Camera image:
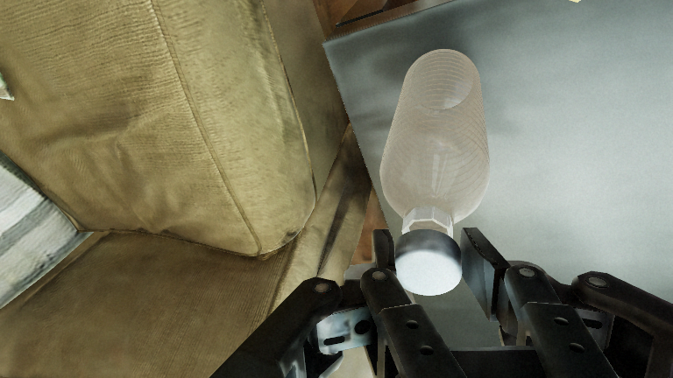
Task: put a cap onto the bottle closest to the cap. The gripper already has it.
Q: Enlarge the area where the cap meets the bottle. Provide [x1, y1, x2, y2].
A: [360, 180, 480, 300]
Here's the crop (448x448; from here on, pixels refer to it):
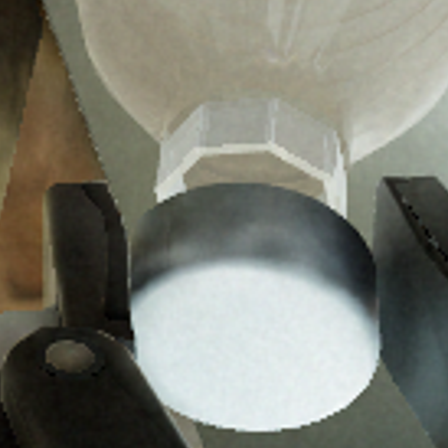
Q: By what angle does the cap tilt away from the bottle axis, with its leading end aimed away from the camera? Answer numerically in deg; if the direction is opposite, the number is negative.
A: 1
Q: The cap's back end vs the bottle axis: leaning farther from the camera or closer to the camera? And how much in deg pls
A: 1° closer
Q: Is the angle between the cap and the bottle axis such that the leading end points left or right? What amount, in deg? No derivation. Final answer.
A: 1° left
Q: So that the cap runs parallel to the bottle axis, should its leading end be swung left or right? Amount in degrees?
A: 1° right
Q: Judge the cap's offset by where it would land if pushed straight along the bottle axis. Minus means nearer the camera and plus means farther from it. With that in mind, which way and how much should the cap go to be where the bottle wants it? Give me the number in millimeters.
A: +2.9 mm
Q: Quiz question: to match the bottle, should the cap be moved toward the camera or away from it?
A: Away from it
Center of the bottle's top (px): x=249, y=211
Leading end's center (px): x=246, y=271
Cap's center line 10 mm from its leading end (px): x=243, y=333
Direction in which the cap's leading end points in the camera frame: [0.22, -0.59, 0.78]
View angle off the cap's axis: 46°
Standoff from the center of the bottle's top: 13.4 mm
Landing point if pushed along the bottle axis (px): x=251, y=195
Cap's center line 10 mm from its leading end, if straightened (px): x=241, y=334
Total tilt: 1°
